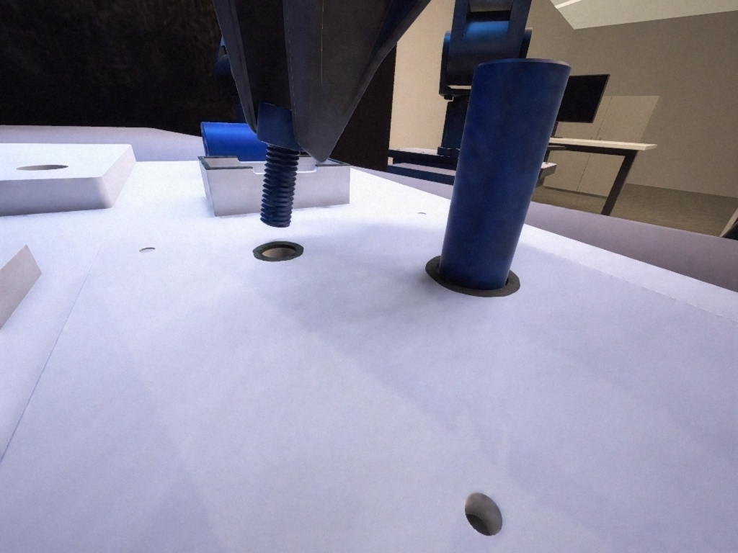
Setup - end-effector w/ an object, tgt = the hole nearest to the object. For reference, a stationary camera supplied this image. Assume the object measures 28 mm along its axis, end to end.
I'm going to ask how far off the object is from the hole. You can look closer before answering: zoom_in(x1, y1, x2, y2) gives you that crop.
zoom_in(150, 90, 360, 300)
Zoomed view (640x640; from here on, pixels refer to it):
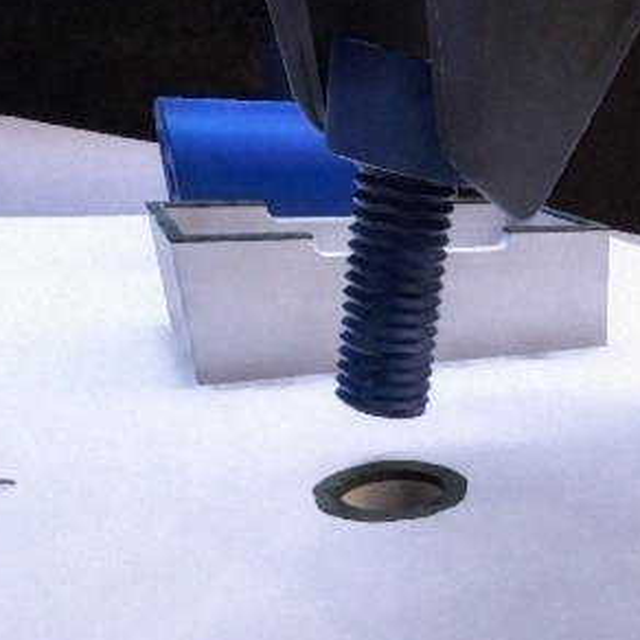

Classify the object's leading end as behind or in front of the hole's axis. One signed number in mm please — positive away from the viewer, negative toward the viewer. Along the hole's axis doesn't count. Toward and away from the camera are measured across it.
7

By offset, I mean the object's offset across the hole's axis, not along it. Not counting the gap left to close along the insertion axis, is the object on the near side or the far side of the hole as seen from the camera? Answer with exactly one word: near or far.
far

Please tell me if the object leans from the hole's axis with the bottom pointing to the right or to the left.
left

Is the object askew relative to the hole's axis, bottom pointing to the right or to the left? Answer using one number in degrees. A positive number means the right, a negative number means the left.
-11

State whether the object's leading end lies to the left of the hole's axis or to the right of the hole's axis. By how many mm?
0 mm

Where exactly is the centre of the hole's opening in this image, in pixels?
(392, 488)

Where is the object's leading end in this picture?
(381, 403)

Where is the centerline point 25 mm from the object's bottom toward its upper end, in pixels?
(414, 100)

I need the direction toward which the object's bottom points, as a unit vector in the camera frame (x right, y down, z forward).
[-0.24, 0.87, 0.43]

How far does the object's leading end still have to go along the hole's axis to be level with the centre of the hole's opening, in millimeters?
5 mm

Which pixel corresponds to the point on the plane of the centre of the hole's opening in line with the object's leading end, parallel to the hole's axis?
(387, 460)
